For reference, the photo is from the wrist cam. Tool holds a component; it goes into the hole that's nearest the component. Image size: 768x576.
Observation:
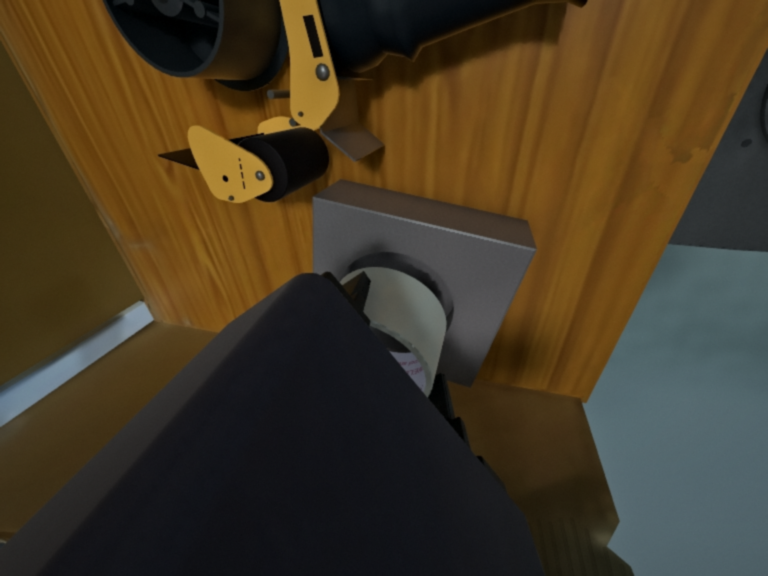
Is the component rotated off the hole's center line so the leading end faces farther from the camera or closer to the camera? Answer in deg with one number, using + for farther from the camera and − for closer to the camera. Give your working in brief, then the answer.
Leading end at (387, 315)
20 mm back along its center line: (378, 335)
If it were straight, that would be at (380, 333)
The difference has a component of 2.0 px farther from the camera
At about 1.07 px/mm, that's 2.0 / 1.07 = 1.9 mm
Its back end leans asin(1.9 / 20) = 5° that way, so its leading end points closer to the camera
Final answer: -5
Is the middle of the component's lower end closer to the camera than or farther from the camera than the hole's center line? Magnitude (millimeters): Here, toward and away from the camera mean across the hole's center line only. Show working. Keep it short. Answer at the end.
Leading end at (387, 315), hole at (393, 305)
Gap along the axis ≈ 11.9 mm
Pushed straight in, it lands at (391, 306)
Its miss has a component of 0.9 px farther from the camera
Scale that way ≈ 1.04 px/mm
Offset = 0.9 / 1.04 = 0.9 mm
Final answer: 0.9 mm farther
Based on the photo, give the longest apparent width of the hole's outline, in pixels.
120
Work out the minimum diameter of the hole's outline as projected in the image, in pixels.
93
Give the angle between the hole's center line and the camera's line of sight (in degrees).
39
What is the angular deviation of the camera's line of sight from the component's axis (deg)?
46
